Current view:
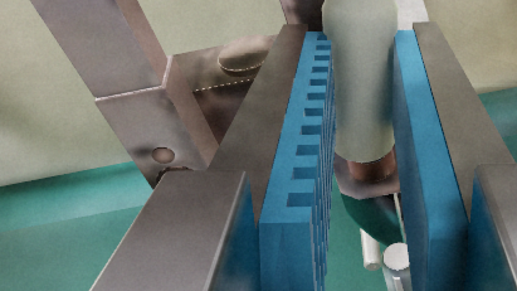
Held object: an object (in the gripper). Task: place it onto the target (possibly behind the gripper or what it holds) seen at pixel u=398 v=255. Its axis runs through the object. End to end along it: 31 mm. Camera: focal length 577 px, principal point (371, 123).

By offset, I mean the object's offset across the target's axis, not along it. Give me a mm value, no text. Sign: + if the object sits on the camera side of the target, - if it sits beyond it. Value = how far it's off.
-7
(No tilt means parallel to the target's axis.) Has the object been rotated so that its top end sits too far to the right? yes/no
yes
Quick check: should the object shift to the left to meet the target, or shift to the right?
It should shift to the right.
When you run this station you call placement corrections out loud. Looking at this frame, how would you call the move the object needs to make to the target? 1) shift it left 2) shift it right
2
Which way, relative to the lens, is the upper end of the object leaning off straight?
Away from the lens
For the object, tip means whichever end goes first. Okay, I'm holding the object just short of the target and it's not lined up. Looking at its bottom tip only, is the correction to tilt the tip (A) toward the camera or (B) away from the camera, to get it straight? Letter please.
B
